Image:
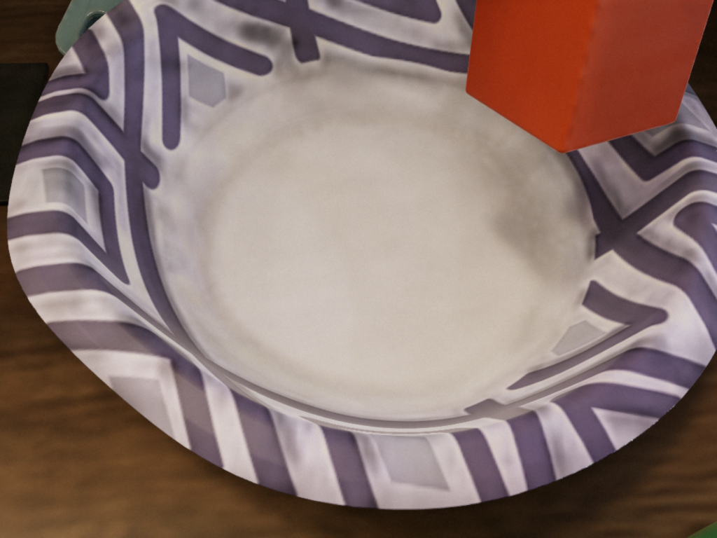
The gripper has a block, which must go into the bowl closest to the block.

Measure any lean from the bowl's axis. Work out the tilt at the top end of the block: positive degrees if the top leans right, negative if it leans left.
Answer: -7°
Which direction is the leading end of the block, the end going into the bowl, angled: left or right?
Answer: right
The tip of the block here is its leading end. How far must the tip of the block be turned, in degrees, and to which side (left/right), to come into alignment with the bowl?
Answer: 7 degrees, left
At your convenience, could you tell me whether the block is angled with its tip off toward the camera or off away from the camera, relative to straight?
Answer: Toward
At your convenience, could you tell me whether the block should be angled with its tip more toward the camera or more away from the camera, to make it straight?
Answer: Away
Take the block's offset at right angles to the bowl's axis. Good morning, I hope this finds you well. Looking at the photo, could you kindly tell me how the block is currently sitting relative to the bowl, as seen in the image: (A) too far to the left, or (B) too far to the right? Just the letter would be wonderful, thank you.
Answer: B
